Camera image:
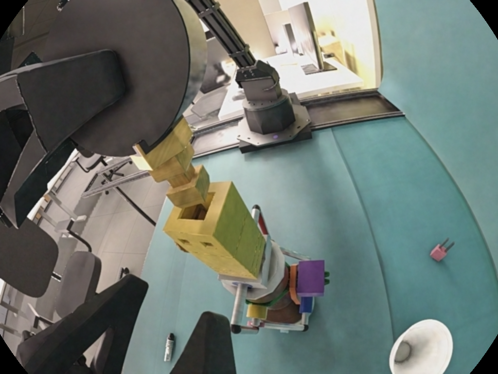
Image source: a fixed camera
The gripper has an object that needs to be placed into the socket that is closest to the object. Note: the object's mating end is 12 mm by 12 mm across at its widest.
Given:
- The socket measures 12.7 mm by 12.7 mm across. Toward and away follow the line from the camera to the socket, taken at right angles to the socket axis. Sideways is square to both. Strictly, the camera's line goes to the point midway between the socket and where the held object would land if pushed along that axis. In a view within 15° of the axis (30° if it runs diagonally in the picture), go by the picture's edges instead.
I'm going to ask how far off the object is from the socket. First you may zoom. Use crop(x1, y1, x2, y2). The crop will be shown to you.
crop(90, 90, 280, 280)
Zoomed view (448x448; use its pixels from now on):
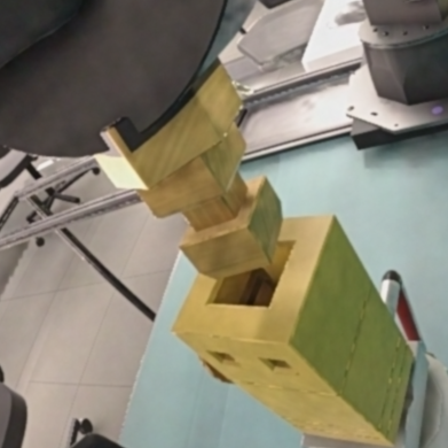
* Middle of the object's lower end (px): (250, 250)
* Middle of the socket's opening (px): (250, 272)
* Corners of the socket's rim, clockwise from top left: (235, 244), (292, 242), (267, 306), (208, 302)
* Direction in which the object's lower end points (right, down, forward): [0.35, 0.72, 0.59]
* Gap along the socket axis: 9 mm
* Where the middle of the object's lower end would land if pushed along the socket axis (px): (277, 284)
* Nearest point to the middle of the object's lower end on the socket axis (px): (222, 240)
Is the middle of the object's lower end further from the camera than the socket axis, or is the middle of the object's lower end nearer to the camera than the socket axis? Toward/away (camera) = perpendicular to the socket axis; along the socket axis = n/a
Nearer
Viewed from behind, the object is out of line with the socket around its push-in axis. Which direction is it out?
Counterclockwise
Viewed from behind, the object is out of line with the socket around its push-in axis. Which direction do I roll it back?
Clockwise
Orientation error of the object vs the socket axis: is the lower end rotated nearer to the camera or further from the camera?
Nearer
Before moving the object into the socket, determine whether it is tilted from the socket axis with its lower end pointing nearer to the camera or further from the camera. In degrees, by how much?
Nearer, 7.0°
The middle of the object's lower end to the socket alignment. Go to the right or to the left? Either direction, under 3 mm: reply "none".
none
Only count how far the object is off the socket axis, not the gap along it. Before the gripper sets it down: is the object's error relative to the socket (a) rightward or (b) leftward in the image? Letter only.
a
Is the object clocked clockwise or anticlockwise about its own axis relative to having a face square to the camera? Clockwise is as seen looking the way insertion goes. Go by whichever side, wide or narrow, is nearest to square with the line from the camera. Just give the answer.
Clockwise
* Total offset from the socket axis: 7 mm
